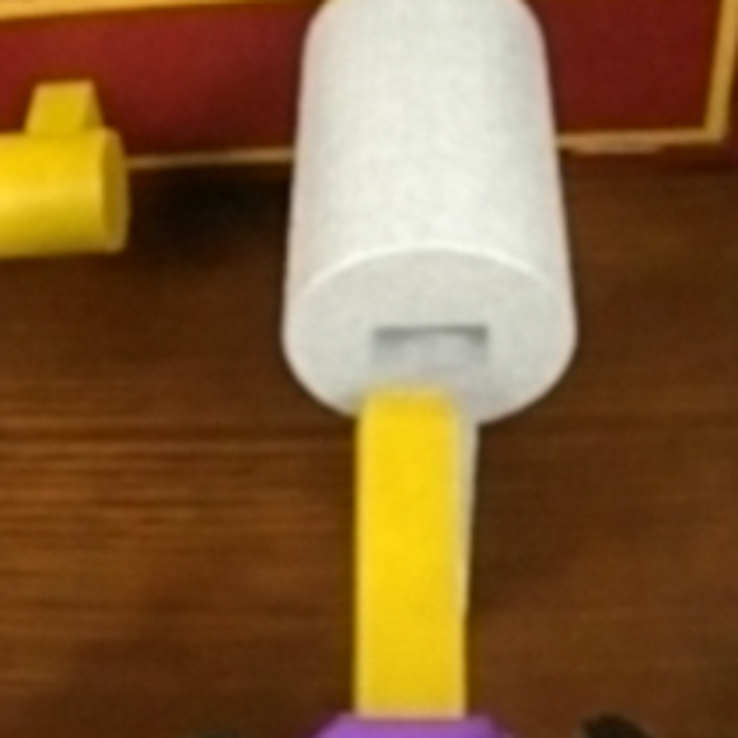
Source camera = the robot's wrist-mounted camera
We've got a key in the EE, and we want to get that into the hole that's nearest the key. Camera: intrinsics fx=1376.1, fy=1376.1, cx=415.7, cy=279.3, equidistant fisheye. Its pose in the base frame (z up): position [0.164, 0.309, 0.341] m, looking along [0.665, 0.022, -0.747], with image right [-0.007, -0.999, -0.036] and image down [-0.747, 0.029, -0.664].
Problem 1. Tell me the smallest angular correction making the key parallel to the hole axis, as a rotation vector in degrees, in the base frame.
[0, 13, 0]
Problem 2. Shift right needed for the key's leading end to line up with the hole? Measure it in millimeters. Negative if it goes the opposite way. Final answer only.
1.9
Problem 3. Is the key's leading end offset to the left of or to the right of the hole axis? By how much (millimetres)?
left, 1.9 mm
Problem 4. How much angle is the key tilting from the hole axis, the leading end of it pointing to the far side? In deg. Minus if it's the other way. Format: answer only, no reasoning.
-13
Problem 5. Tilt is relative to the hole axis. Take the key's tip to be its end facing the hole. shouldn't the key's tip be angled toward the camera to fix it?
no
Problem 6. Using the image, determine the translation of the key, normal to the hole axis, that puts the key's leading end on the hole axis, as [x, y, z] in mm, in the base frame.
[0.0, -1.9, 0.0]
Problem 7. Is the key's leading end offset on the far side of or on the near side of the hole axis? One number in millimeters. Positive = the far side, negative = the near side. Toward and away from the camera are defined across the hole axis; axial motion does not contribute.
0.0
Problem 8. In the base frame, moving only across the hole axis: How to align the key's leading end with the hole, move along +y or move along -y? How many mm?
-y, 1.9 mm
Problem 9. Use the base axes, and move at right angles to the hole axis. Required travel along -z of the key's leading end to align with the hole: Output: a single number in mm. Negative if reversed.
0.0
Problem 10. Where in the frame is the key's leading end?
[407, 392]
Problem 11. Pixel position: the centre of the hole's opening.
[429, 345]
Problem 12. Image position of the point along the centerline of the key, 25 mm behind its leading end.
[409, 692]
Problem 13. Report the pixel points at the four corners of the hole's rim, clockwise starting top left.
[366, 327], [490, 323], [490, 363], [370, 366]
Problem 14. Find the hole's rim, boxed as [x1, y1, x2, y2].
[366, 323, 490, 366]
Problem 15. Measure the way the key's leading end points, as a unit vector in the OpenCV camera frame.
[-0.01, -0.88, 0.47]
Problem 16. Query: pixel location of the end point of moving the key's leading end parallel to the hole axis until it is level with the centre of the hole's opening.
[406, 345]
